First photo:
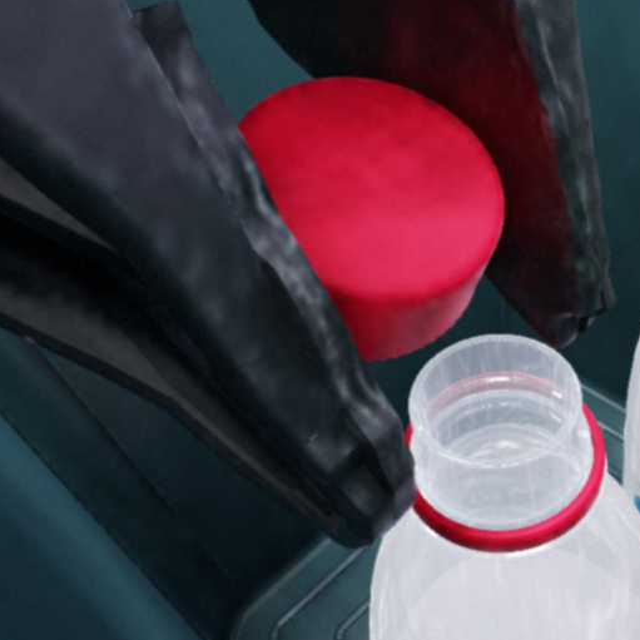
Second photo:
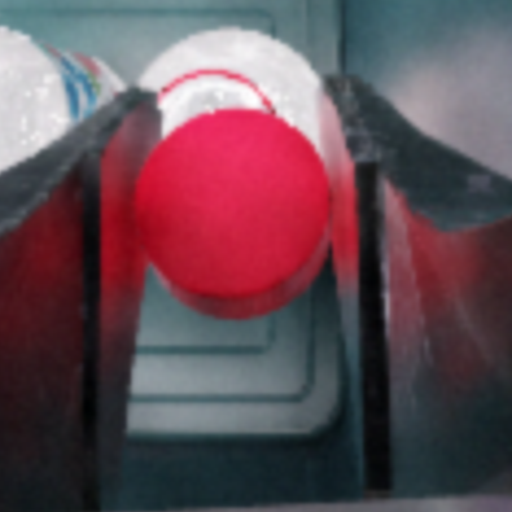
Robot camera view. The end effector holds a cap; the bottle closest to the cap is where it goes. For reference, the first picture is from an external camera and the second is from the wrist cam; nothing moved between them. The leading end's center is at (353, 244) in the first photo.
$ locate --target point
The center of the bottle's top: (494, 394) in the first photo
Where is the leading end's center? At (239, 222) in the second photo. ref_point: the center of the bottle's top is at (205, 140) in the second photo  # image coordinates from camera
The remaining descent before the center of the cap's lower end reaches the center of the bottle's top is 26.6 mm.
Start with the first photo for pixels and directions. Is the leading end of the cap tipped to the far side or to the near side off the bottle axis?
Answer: far side
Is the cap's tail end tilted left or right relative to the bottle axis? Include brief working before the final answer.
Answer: Leading end at (353, 244)
10 mm back along its center line: (366, 194)
If it were straight, that would be at (336, 176)
The difference has a component of 27.1 px right
At about 8.94 px/mm, that's 27.1 / 8.94 = 3.0 mm
Its tail end leans asin(3.0 / 10) = 17° that way, so its leading end points left
Answer: right
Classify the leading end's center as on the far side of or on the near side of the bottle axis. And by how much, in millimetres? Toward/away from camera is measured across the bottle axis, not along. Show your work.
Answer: Leading end at (353, 244), bottle at (494, 394)
Gap along the axis ≈ 26.6 mm
Pushed straight on, it lands at (389, 386)
Its miss has a component of 27.4 px to the far side
Scale that way ≈ 5.28 px/mm
Offset = 27.4 / 5.28 = 5.2 mm
Answer: 5.2 mm to the far side
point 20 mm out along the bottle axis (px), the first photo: (482, 291)
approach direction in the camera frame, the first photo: [0.10, 0.73, 0.67]
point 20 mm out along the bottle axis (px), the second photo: (194, 143)
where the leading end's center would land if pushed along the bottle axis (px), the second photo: (246, 205)
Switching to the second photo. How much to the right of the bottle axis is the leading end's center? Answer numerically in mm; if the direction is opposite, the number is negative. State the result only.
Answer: +8.6
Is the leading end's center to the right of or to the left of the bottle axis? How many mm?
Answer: 8.6 mm right
